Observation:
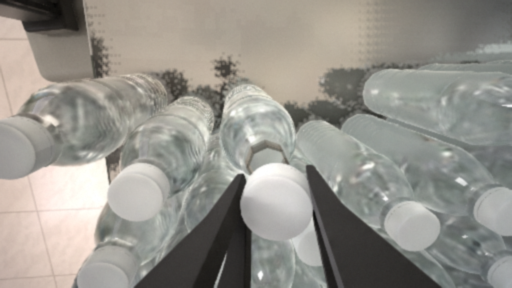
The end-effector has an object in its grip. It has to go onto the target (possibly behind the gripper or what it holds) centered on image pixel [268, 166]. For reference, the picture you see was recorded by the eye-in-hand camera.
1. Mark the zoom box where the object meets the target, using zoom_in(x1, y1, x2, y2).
zoom_in(200, 120, 330, 250)
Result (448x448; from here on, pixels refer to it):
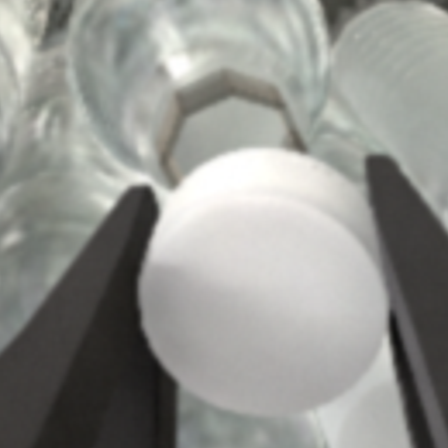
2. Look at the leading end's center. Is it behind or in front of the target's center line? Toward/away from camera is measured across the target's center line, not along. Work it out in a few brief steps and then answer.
Leading end at (267,253), target at (234,158)
Gap along the axis ≈ 27.7 mm
Pushed straight on, it lands at (236,168)
Its miss has a component of 9.7 px away from the viewer
Scale that way ≈ 5.97 px/mm
Offset = 9.7 / 5.97 = 1.6 mm
Answer: behind
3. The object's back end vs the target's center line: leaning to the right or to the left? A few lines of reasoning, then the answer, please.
Leading end at (267,253)
10 mm back along its center line: (262,293)
If it were straight, that would be at (282,294)
The difference has a component of 18.1 px to the left
At about 8.73 px/mm, that's 18.1 / 8.73 = 2.1 mm
Its back end leans asin(2.1 / 10) = 12° that way, so its leading end points to the right
Answer: left
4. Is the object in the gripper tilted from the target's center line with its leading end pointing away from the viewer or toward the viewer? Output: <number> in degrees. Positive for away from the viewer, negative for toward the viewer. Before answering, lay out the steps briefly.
Leading end at (267,253)
10 mm back along its center line: (262,293)
If it were straight, that would be at (282,294)
The difference has a component of 7.2 px toward the viewer
At about 7.64 px/mm, that's 7.2 / 7.64 = 0.9 mm
Its back end leans asin(0.9 / 10) = 5° that way, so its leading end points away from the viewer
Answer: 5
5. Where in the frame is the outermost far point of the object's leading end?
(301,350)
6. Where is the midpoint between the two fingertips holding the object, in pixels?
(263,202)
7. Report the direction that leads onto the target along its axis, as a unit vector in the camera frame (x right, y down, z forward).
[-0.09, -0.29, 0.95]
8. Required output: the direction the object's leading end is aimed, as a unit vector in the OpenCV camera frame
[0.13, -0.27, 0.95]
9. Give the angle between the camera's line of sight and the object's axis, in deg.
27
